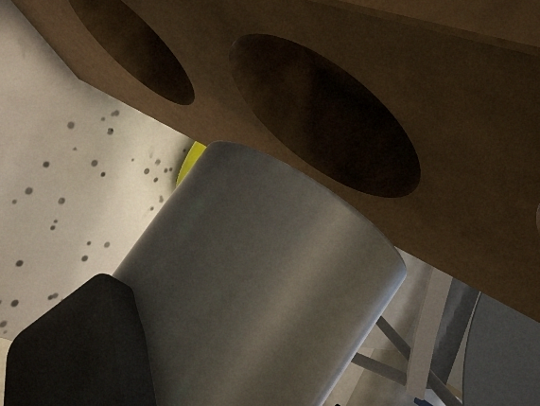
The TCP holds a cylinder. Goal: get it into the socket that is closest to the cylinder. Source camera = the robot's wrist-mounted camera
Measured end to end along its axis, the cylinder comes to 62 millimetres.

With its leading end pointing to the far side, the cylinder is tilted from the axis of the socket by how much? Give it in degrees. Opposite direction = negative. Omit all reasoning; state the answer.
-4
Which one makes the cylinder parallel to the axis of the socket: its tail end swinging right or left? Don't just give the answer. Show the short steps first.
Leading end at (306, 207)
30 mm back along its center line: (213, 345)
If it were straight, that would be at (204, 340)
The difference has a component of 10.6 px right
At about 5.79 px/mm, that's 10.6 / 5.79 = 1.8 mm
Its tail end leans asin(1.8 / 30) = 3° that way, so its leading end points left
Final answer: Left
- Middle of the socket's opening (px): (317, 123)
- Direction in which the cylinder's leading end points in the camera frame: [0.57, -0.80, 0.17]
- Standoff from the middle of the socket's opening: 14.9 mm
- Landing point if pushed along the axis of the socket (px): (351, 148)
